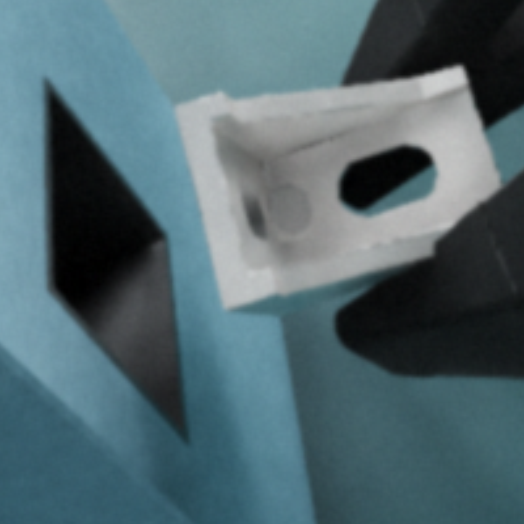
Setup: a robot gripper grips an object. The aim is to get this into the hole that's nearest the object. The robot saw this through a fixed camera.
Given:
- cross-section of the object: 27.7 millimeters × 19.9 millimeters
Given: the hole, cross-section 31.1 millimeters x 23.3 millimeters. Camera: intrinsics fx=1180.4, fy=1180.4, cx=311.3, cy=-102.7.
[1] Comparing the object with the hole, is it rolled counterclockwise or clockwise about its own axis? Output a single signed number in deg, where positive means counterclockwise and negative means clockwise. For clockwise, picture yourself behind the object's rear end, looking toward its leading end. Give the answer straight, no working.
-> 26.8
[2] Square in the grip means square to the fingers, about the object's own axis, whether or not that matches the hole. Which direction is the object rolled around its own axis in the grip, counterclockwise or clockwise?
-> counterclockwise
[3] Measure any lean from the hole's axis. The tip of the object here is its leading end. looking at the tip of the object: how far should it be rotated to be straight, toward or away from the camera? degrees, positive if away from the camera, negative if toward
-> +2.3°
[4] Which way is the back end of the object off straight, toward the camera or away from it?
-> Away from the camera, by 2.3°.
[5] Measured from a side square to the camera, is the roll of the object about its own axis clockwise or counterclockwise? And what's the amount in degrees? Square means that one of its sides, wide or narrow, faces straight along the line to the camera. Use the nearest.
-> clockwise, 7.4°
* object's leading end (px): [228, 218]
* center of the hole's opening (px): [117, 261]
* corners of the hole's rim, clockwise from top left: [49, 83], [164, 236], [184, 431], [53, 293]
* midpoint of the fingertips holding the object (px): [356, 244]
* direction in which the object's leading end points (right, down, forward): [-0.95, 0.31, 0.03]
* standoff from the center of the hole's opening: 12.1 mm
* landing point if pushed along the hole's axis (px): [116, 255]
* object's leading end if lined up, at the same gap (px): [230, 223]
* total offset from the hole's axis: 0.6 mm
